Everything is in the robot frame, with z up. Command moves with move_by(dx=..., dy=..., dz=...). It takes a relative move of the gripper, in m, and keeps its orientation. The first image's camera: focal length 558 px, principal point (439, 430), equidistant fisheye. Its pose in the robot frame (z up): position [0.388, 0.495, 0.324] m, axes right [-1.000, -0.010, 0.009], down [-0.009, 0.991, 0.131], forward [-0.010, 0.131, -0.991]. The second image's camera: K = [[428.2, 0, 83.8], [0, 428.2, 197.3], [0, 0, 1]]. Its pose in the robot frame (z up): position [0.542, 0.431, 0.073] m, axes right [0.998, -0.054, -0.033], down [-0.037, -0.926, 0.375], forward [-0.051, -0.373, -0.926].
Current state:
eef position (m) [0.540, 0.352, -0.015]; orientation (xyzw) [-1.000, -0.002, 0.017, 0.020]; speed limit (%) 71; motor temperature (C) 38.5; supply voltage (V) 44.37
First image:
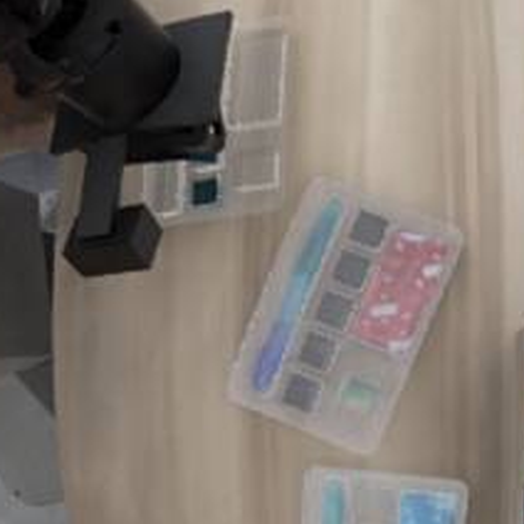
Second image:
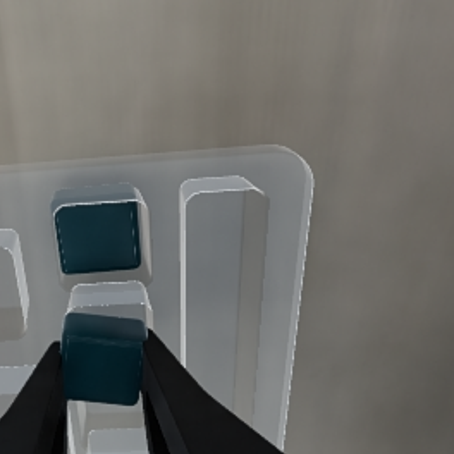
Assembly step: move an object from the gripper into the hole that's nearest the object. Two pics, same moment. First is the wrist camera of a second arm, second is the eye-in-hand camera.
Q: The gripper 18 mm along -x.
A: move_by(dx=-0.018, dy=0.000, dz=0.000)
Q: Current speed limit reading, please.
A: 71%
